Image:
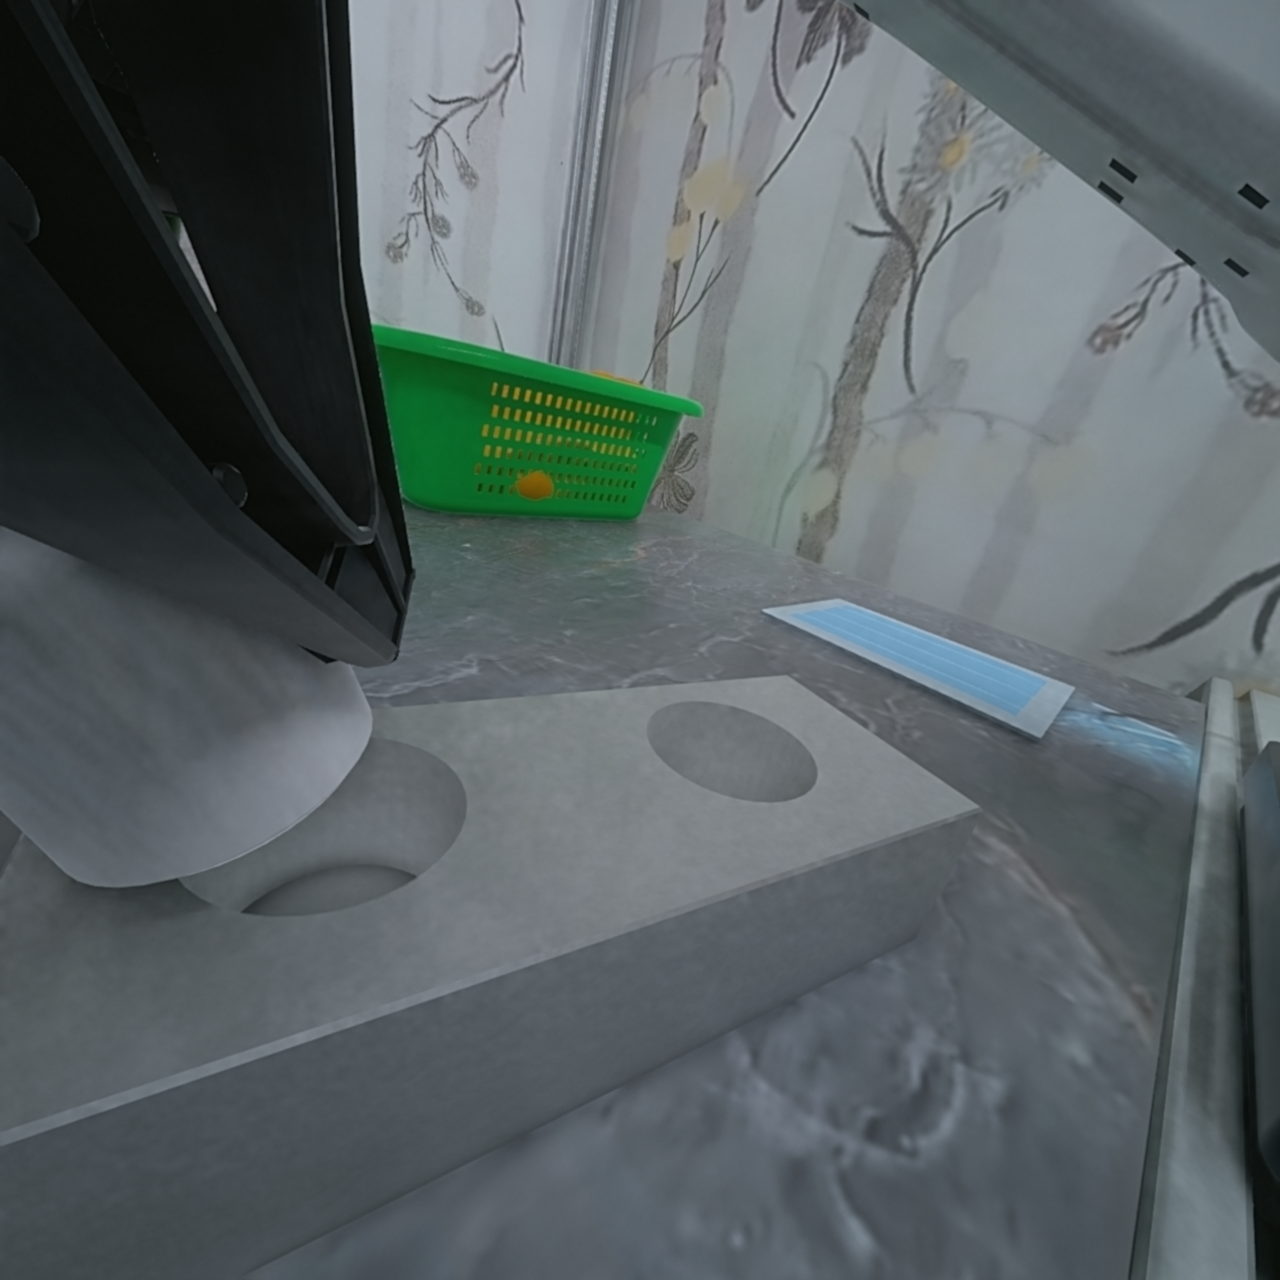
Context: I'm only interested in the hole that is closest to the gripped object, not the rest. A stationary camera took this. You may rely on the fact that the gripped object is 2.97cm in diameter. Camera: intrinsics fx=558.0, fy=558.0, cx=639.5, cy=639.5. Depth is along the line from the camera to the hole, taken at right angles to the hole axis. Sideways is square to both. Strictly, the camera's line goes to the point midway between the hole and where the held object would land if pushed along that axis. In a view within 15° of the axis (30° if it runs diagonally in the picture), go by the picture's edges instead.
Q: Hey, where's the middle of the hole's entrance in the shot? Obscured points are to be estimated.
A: [334, 808]

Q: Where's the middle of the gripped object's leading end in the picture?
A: [239, 777]

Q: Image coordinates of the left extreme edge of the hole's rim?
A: [168, 837]

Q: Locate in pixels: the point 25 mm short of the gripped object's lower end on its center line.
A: [104, 576]

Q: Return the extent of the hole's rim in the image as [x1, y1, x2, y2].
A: [167, 736, 466, 915]

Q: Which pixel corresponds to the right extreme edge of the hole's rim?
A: [463, 785]

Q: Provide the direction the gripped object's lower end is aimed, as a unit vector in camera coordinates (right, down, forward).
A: [0.10, 0.84, 0.53]

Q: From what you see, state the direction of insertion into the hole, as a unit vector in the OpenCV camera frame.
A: [-0.19, 0.91, 0.37]

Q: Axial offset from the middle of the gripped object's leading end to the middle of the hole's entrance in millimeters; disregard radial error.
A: 7 mm

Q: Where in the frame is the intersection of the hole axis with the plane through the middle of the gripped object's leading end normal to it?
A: [333, 762]

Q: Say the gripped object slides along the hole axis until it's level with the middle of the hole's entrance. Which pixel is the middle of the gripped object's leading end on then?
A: [243, 826]

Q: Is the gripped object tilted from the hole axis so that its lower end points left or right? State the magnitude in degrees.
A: right, 20°

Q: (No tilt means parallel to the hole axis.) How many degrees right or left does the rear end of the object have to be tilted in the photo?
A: 20° right.

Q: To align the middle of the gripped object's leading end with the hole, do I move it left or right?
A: right

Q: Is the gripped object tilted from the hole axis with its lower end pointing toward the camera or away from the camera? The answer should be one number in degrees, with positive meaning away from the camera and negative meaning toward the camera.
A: 0
